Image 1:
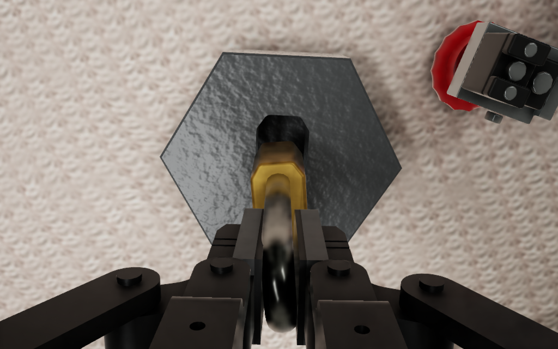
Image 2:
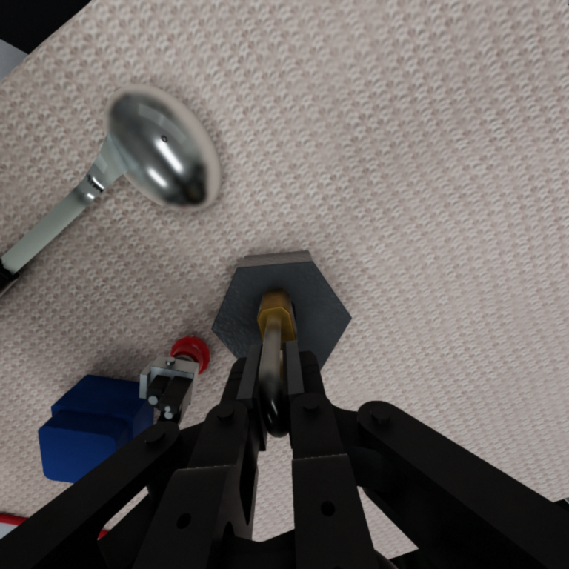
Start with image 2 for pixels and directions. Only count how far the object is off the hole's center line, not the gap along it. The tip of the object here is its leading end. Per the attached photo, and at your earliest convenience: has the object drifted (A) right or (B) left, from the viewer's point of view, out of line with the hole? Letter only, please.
B

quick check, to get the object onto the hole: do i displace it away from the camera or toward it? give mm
away from the camera, 8.4 mm

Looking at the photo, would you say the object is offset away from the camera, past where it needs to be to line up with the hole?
No

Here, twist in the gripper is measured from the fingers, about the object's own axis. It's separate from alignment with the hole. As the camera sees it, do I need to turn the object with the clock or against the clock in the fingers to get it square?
with

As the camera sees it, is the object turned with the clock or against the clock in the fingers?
against

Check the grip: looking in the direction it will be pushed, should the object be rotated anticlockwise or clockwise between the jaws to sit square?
It should be rotated clockwise between the jaws.

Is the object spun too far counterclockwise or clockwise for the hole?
Counterclockwise

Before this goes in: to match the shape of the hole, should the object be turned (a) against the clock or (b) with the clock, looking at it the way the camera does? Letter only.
b
